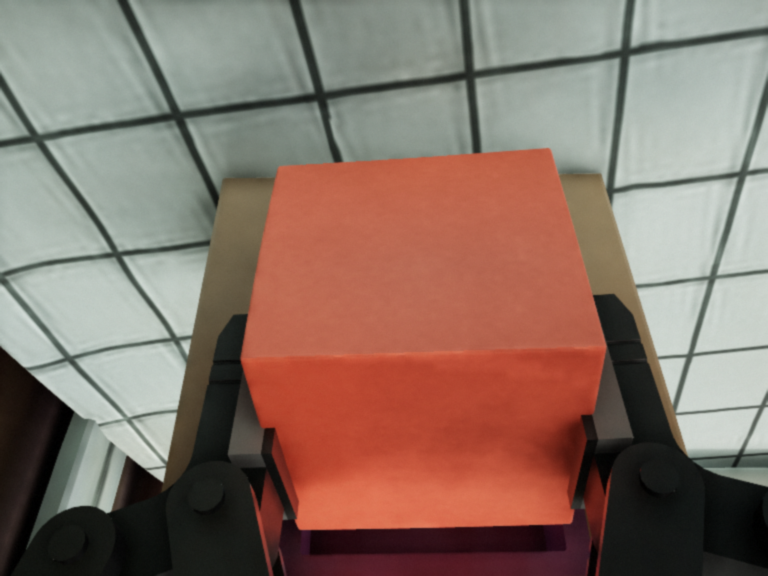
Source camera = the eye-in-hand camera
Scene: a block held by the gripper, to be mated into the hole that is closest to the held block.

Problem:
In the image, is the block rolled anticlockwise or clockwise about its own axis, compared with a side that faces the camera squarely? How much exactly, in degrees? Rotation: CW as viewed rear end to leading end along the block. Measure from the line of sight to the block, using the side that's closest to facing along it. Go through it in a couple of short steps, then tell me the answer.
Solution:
Across its leading end, its midline runs from (308, 427) to (551, 416)
Square to the camera, that would run from (307, 429) to (551, 414)
So it's rolled about 1° clockwise
Answer: 1° clockwise
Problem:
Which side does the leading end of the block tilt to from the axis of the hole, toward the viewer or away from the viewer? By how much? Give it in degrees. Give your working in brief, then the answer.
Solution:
If it were straight, the block would be seen about 29° from end-on
It's seen about 35° from end-on
Its rear end leans 35 - 29 = 6° away from the viewer, so its leading end points toward the viewer
Answer: 6° toward
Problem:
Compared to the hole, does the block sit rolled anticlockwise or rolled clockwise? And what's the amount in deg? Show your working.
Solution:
Across its leading end, its midline runs from (308, 427) to (551, 416)
Matched to the hole, that would run from (307, 428) to (551, 415)
So it's rolled about 1° clockwise
Answer: 1° clockwise
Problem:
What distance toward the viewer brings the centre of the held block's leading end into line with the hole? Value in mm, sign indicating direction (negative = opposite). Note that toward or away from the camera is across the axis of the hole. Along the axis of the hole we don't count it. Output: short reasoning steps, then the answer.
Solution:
Leading end at (428, 422), hole at (427, 438)
Gap along the axis ≈ 5.8 mm
Pushed straight in, it lands at (427, 435)
Its miss has a component of 2.5 px away from the viewer
Scale that way ≈ 4.23 px/mm
Offset = 2.5 / 4.23 = 0.6 mm
Answer: 0.6
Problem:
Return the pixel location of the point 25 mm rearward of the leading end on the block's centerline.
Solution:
(422, 341)
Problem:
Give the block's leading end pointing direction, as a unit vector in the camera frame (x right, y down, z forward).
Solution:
[0.09, 0.72, 0.69]
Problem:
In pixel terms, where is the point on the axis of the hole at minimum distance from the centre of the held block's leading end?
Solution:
(429, 424)
